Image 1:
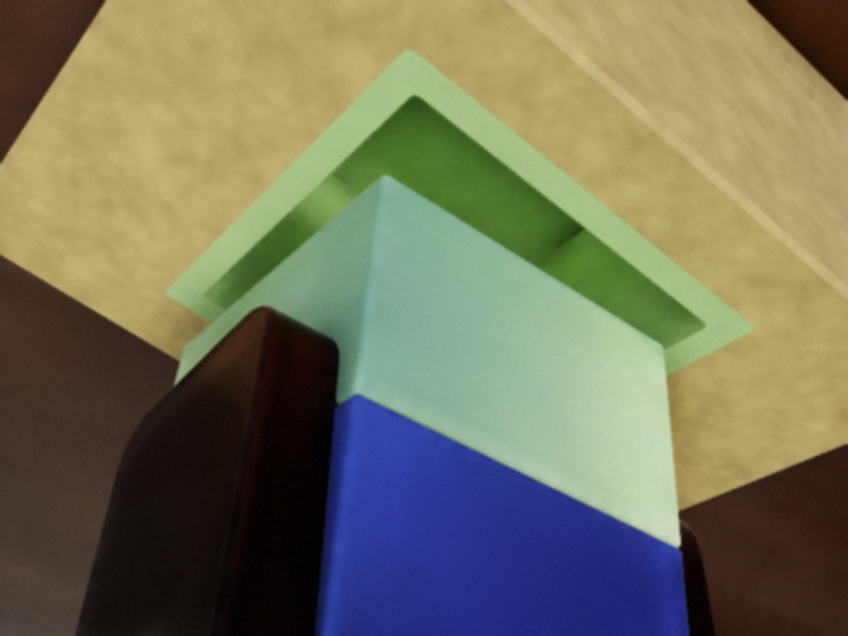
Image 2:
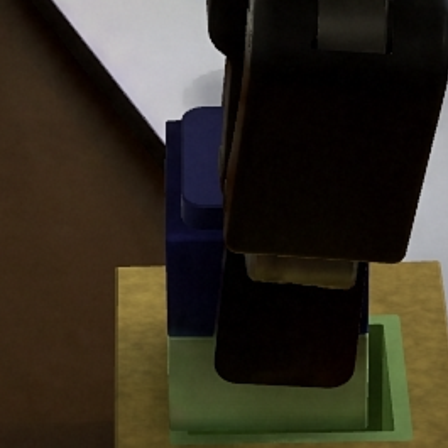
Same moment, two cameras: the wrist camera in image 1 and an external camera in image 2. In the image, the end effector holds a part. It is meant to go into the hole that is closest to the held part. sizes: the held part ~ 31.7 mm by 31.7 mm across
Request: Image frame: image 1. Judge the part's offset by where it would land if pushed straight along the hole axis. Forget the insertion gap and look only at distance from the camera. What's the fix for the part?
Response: Move it toward the camera.
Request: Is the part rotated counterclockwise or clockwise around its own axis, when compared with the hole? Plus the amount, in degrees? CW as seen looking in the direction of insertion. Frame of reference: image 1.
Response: Clockwise, 1 deg
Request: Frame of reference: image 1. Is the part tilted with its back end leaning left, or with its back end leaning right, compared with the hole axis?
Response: Right
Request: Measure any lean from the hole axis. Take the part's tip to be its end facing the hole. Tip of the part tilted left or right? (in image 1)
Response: Left
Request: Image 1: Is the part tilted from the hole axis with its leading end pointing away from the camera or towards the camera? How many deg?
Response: Towards, 4 deg
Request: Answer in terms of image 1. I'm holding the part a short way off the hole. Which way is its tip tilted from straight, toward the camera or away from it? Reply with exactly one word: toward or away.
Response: toward
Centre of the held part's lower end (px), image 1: [417, 345]
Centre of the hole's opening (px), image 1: [442, 309]
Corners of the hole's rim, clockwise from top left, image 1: [202, 295], [414, 92], [708, 325], [462, 459]
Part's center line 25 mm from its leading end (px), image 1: [393, 607]
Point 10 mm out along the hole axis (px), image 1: [423, 395]
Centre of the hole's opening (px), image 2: [287, 378]
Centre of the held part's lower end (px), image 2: [266, 367]
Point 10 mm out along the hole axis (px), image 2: [287, 326]
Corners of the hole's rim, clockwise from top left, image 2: [184, 327], [383, 323], [394, 431], [187, 435]
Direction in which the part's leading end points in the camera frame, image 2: [0.03, 0.81, 0.59]
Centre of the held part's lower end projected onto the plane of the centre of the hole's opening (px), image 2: [266, 379]
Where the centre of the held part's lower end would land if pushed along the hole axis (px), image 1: [421, 327]
